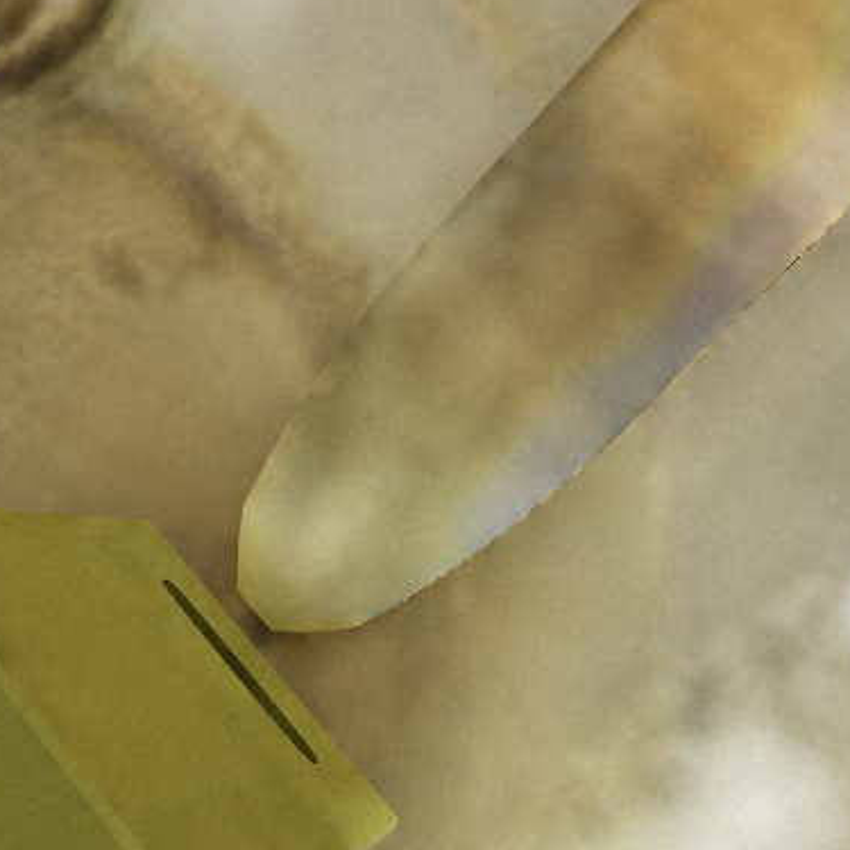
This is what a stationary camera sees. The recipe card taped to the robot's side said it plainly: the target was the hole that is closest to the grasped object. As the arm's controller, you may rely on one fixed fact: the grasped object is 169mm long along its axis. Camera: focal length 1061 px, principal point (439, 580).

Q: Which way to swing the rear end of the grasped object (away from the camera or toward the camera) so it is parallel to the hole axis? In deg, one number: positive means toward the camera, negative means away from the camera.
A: -1
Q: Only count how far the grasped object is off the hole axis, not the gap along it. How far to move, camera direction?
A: 7 mm away from the camera.
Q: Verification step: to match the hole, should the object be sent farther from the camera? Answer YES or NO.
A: YES
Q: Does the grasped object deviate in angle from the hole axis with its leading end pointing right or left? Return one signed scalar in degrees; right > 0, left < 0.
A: -1
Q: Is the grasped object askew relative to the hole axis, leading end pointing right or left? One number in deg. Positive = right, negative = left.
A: -1
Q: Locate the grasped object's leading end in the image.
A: (254, 608)
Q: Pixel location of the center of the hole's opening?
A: (239, 669)
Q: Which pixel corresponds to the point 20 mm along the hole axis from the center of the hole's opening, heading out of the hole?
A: (418, 485)
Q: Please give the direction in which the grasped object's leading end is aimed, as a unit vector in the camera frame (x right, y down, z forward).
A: [-0.70, 0.67, 0.25]
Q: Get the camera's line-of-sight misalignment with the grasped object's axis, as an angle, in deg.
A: 67
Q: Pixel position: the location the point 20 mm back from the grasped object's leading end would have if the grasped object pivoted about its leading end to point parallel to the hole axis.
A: (456, 398)
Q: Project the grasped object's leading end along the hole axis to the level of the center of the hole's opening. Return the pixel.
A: (189, 676)
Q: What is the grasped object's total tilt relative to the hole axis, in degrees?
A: 1
